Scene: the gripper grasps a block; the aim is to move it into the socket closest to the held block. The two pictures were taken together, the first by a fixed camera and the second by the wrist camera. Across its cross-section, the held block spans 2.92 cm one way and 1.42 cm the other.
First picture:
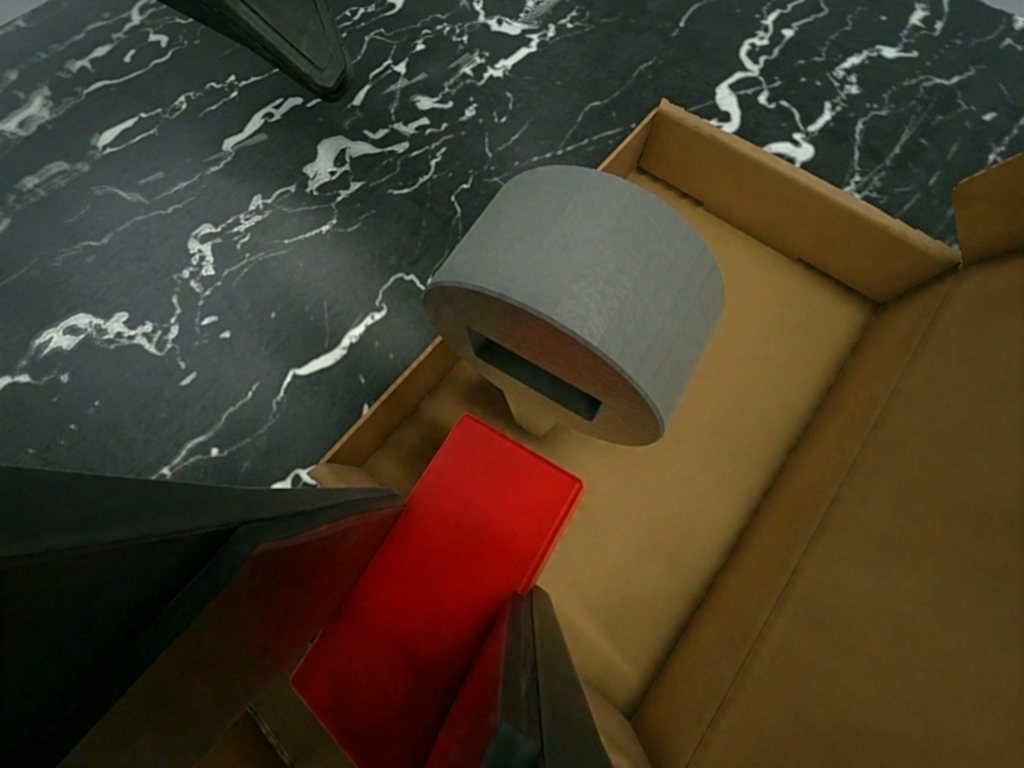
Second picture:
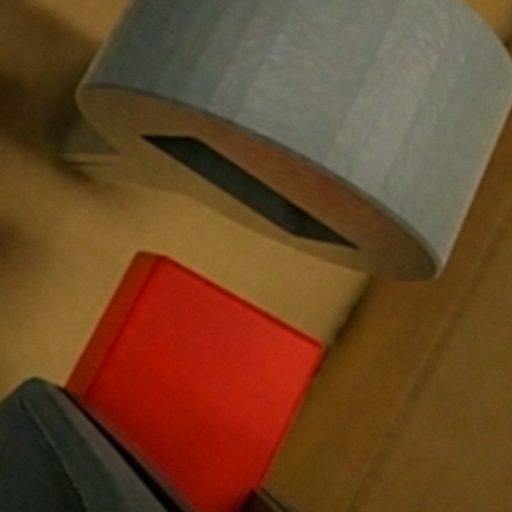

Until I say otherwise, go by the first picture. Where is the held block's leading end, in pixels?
(526, 449)

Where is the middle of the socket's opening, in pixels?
(532, 377)

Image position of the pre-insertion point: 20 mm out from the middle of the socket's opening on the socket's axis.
(483, 455)

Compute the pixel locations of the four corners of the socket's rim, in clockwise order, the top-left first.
(464, 324), (607, 404), (590, 422), (475, 356)

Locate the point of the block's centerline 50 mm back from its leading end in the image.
(389, 679)

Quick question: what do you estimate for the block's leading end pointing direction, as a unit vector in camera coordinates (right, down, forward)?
[0.52, -0.82, 0.21]

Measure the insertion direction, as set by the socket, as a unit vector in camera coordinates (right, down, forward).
[0.52, -0.82, 0.24]

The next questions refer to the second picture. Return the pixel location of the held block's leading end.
(230, 295)

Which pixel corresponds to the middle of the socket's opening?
(249, 192)

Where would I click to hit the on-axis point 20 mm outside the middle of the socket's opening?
(188, 316)

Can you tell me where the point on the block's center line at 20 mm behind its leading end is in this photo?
(168, 420)

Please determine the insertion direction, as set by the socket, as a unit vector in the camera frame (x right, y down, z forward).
[0.45, -0.86, 0.25]

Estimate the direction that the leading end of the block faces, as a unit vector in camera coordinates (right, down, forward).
[0.46, -0.86, 0.23]

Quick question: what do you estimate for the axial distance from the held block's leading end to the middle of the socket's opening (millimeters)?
14 mm

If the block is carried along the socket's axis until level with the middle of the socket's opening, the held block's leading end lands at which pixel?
(270, 212)

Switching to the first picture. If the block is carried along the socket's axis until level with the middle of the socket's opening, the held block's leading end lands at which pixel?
(558, 396)

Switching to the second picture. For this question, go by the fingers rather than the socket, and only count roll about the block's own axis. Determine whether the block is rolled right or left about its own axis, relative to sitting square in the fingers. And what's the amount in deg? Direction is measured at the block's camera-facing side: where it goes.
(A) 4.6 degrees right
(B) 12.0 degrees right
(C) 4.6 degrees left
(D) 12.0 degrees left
D

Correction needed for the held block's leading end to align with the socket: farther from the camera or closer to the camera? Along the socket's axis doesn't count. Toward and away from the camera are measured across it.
closer

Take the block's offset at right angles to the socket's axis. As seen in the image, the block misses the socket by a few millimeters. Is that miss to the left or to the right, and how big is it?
To the right, 4 mm

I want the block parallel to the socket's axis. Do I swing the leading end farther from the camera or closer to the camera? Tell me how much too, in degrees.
farther, 1.2 degrees

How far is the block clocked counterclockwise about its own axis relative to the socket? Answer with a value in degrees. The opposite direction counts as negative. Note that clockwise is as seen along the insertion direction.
12.0

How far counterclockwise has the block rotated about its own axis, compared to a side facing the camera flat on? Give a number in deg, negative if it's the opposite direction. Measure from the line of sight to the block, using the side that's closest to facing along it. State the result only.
-21.0
